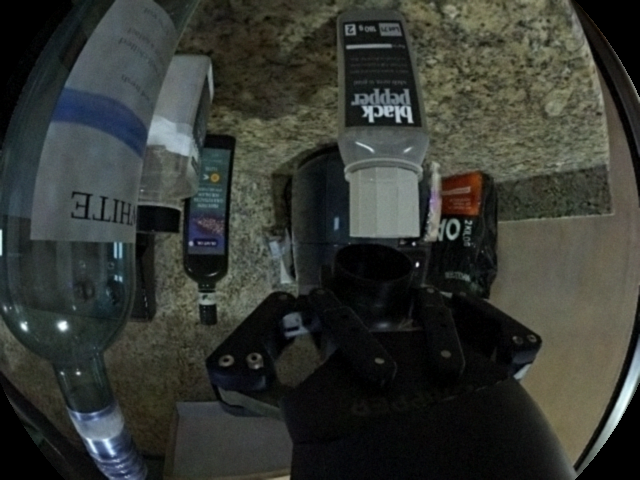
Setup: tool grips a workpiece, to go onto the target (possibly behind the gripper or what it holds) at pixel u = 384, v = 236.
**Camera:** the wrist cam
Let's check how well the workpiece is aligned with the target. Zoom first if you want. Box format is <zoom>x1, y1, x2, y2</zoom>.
<zoom>300, 220, 440, 360</zoom>
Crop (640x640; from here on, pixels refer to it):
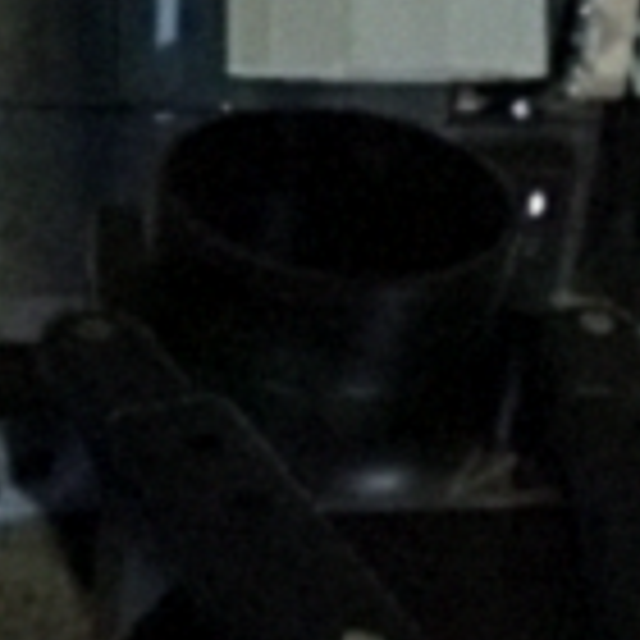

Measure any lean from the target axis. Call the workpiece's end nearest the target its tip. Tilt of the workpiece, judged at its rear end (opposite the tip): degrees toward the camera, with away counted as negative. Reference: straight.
-25°

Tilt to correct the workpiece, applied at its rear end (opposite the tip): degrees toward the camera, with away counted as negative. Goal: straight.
25°

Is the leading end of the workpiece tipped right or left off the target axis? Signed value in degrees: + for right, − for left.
7

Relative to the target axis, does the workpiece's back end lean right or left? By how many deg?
left, 7°

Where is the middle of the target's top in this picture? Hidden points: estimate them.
[384, 74]

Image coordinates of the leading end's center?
[341, 180]

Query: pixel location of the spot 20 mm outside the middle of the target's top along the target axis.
[381, 229]

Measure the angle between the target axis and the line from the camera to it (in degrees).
87°

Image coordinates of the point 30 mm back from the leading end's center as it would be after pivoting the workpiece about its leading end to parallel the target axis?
[332, 417]
